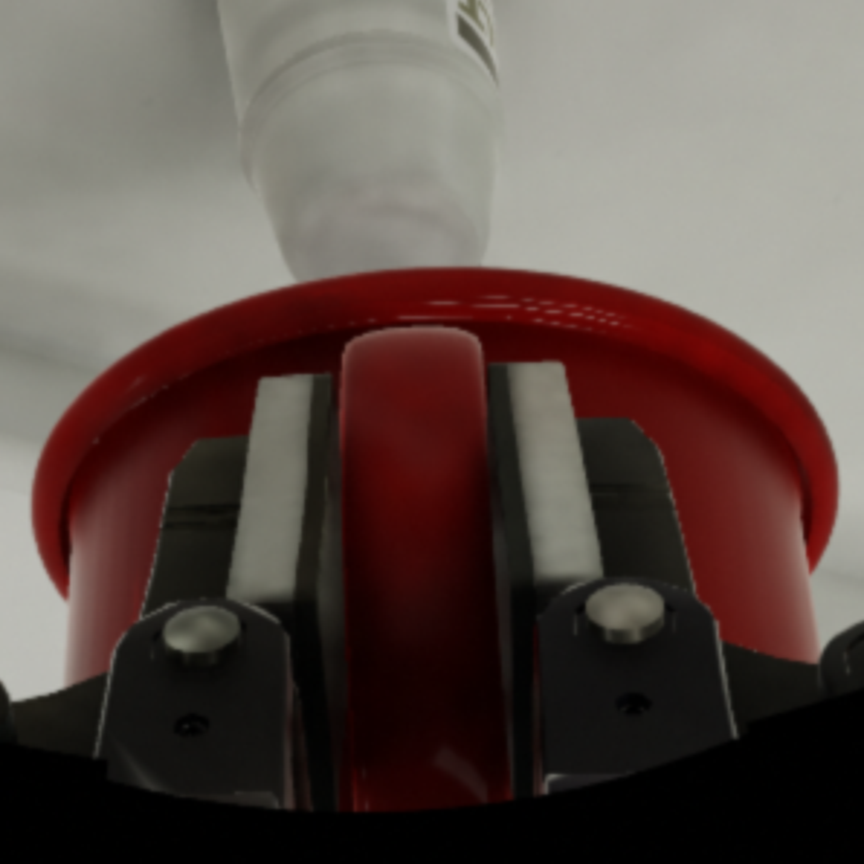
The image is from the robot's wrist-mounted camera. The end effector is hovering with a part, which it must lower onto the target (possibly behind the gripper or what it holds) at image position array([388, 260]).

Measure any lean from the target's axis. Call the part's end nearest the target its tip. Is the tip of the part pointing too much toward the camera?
Yes

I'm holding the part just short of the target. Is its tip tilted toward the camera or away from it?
Toward the camera.

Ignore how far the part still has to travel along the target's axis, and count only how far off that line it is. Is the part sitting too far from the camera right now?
No

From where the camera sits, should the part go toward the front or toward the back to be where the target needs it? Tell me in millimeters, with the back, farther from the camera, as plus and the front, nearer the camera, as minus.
+5.8 mm

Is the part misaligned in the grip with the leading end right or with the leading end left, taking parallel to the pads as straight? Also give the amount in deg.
0°

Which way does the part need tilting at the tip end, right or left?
Left

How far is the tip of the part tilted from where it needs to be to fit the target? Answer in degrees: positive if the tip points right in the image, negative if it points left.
+4°

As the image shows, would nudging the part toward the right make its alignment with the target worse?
Yes

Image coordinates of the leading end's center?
[431, 502]

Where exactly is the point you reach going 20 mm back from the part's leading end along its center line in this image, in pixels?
[438, 655]

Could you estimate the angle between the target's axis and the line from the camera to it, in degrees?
44

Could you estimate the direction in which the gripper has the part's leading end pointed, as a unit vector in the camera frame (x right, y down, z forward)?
[-0.01, -0.78, 0.63]

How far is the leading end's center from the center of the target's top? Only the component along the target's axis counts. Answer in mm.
46.7 mm

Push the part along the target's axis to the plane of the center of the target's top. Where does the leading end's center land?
[397, 227]

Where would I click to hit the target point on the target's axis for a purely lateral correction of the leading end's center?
[420, 535]
